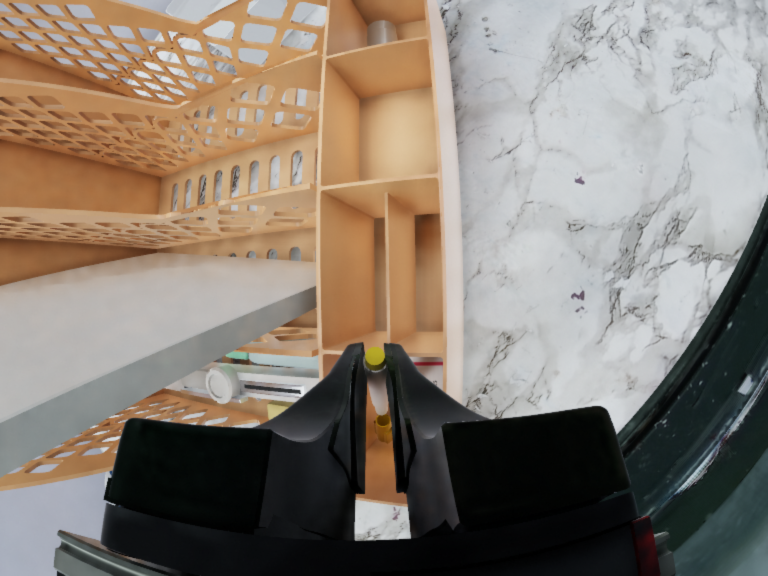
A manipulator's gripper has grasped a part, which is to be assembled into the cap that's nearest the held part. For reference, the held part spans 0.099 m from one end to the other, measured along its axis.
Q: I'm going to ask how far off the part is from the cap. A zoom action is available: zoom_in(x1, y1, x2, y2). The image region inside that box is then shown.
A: zoom_in(320, 360, 420, 460)
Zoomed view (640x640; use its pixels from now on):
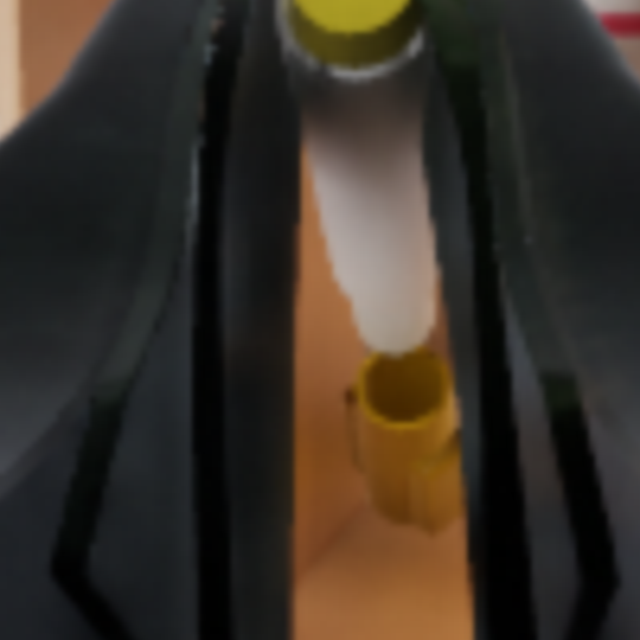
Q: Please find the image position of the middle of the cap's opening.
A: (403, 385)
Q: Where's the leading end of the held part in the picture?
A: (394, 317)
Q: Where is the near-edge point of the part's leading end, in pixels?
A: (398, 355)
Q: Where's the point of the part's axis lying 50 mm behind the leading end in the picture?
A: (378, 190)
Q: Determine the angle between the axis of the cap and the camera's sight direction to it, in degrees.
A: 24°
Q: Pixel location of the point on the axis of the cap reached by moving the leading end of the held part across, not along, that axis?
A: (400, 344)
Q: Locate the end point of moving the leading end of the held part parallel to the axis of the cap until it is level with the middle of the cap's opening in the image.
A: (398, 359)
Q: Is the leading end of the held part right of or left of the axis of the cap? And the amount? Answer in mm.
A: Left, 0.3 mm
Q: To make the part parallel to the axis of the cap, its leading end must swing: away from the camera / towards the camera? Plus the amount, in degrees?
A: Towards, 14°
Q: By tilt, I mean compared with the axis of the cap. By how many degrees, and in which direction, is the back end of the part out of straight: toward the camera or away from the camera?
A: 14°, toward the camera
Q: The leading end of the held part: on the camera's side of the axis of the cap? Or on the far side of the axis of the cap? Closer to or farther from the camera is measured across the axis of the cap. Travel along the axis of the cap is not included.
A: Far side
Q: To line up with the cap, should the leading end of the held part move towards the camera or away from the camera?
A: Towards
